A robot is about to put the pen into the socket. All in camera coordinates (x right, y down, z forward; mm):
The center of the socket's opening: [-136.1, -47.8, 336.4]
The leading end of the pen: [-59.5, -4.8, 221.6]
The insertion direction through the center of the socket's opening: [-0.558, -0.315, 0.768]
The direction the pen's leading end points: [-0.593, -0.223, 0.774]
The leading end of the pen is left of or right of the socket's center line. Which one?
left

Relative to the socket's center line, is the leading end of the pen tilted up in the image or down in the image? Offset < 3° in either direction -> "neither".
down

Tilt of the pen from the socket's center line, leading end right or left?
left

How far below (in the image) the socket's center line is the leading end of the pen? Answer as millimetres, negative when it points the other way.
-4
